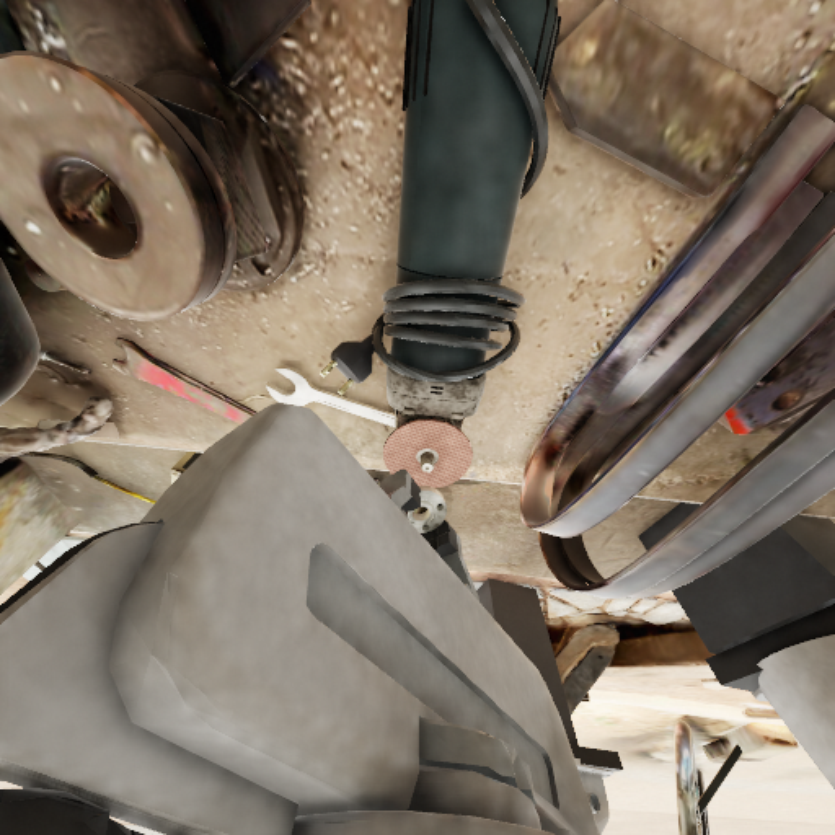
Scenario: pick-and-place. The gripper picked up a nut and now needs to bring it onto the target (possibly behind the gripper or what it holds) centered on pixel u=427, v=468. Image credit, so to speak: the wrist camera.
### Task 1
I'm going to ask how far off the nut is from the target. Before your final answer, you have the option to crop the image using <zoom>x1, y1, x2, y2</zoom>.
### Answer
<zoom>330, 430, 500, 600</zoom>
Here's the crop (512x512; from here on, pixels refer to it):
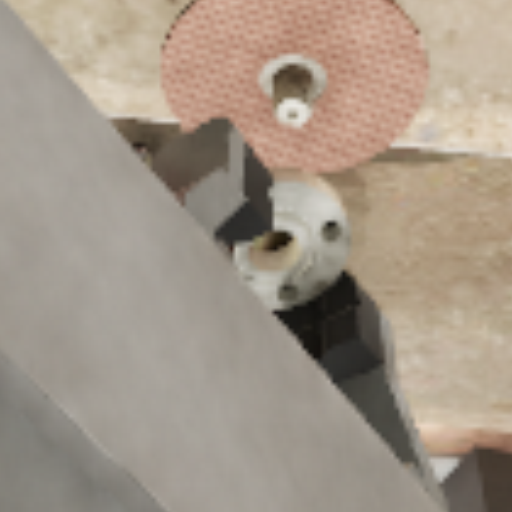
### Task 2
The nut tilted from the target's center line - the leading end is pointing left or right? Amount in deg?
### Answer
left, 9 degrees
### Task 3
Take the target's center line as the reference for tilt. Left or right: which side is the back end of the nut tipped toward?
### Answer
Right
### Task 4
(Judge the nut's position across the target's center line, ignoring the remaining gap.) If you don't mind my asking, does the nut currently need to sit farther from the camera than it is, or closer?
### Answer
farther
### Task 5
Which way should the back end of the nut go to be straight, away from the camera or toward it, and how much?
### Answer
Away from the camera, 13 degrees.
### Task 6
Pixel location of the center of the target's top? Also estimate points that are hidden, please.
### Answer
(293, 113)
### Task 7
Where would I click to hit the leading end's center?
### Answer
(270, 231)
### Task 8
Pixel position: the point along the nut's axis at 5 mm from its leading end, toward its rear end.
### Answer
(273, 247)
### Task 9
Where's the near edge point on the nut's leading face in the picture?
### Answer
(269, 165)
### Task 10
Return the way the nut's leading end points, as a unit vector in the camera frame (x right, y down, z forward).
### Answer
[-0.12, -0.36, 0.92]
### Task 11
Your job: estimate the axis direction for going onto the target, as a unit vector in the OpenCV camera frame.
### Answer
[0.04, -0.56, 0.83]
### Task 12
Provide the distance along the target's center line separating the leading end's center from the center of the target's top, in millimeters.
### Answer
35.5 mm
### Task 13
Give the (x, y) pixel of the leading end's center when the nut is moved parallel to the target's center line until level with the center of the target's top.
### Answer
(275, 104)
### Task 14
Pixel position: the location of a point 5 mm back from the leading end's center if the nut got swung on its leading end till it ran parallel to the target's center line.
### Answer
(269, 252)
